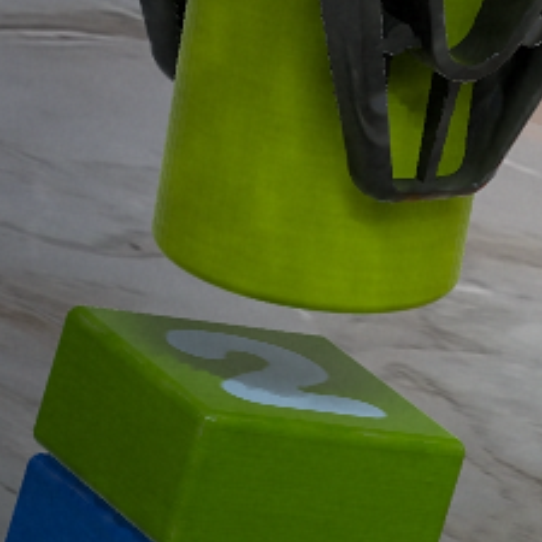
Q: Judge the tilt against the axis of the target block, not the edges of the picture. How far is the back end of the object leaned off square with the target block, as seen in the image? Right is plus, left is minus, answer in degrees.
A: -7°

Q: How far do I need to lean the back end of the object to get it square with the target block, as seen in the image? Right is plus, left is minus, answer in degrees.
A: 7°

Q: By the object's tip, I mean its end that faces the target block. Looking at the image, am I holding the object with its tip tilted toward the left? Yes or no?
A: No

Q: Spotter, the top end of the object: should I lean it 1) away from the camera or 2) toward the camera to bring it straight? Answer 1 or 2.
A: 1
